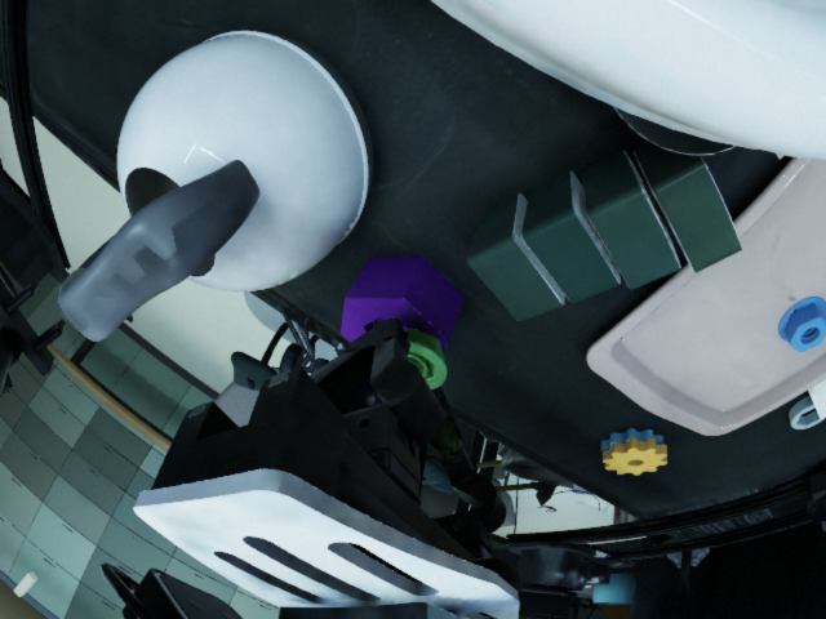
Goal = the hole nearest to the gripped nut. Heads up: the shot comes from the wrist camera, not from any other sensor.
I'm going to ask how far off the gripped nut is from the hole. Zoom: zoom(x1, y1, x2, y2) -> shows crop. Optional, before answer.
zoom(330, 240, 560, 470)
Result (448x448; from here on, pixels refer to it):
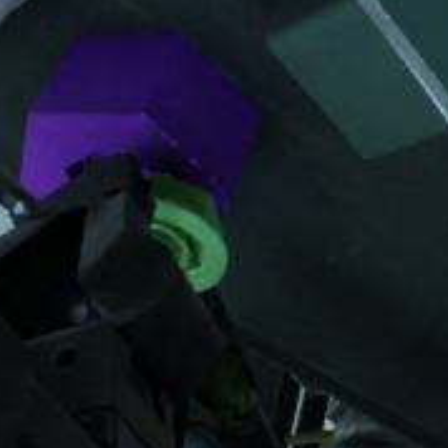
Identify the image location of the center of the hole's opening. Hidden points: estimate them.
(117, 191)
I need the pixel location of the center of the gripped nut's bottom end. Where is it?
(171, 211)
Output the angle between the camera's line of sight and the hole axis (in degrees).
55°
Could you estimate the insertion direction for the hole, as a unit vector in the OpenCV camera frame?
[0.30, -0.70, 0.65]
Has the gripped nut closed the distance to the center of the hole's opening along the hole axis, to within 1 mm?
No
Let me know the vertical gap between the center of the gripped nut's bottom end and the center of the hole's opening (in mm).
6.4 mm
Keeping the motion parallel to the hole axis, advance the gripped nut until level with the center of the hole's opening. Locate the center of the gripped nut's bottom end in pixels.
(179, 192)
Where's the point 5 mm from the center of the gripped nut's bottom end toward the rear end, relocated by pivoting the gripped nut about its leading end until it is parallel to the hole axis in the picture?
(165, 226)
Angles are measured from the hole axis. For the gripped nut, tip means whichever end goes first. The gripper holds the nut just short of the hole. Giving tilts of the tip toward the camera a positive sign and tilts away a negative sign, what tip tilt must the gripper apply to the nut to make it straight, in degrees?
+5°
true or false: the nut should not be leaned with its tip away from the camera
true
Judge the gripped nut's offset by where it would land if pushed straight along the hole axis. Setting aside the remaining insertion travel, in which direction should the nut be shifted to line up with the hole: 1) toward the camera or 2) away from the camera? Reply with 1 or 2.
2
